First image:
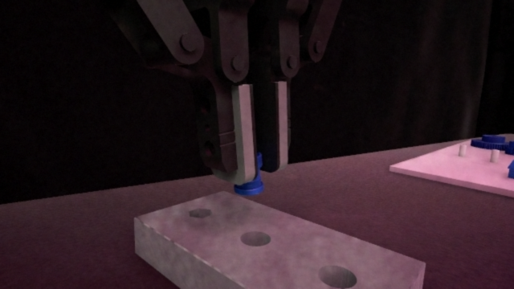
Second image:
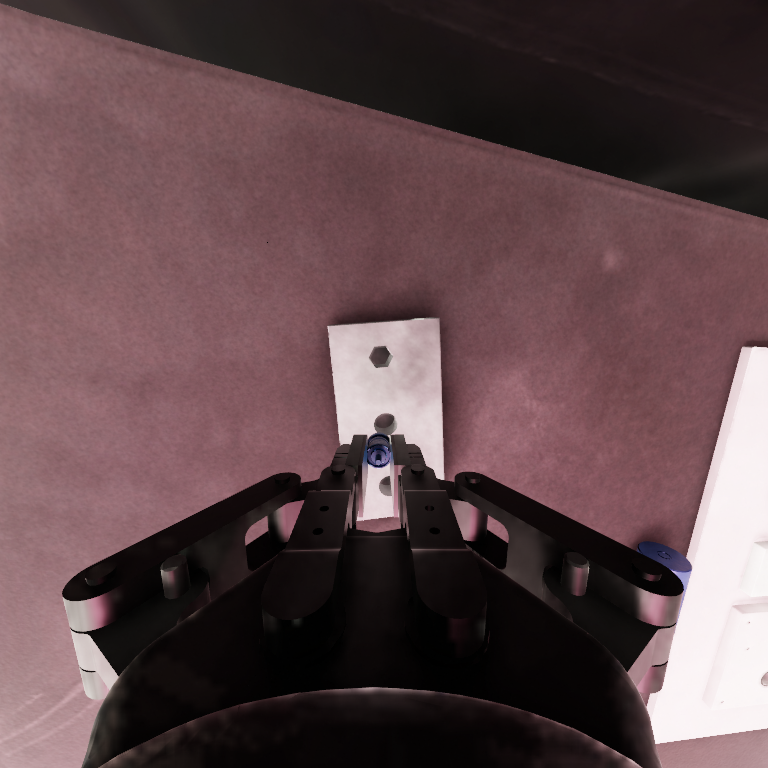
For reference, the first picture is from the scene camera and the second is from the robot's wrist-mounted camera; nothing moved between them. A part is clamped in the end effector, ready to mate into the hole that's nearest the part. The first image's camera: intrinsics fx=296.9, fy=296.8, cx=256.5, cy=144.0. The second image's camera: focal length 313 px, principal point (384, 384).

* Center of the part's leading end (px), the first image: (249, 189)
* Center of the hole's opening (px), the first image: (255, 238)
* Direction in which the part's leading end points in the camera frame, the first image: [0.06, 0.97, 0.24]
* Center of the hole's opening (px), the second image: (385, 424)
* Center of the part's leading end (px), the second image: (379, 443)
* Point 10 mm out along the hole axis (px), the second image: (387, 430)
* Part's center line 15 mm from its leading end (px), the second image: (378, 455)
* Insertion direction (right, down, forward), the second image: [-0.11, -0.21, 0.97]
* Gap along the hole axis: 26 mm
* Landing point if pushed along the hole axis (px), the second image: (375, 427)
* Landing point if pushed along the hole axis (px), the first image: (247, 244)
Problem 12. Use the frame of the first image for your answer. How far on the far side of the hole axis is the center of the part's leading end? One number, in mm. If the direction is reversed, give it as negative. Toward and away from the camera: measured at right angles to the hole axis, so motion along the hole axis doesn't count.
-6
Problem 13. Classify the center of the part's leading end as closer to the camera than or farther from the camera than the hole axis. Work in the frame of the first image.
Closer
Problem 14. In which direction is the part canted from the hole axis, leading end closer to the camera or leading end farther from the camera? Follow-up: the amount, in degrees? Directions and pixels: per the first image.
4° farther
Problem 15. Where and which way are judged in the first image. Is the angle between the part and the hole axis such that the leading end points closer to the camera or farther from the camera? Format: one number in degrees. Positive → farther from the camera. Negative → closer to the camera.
+4
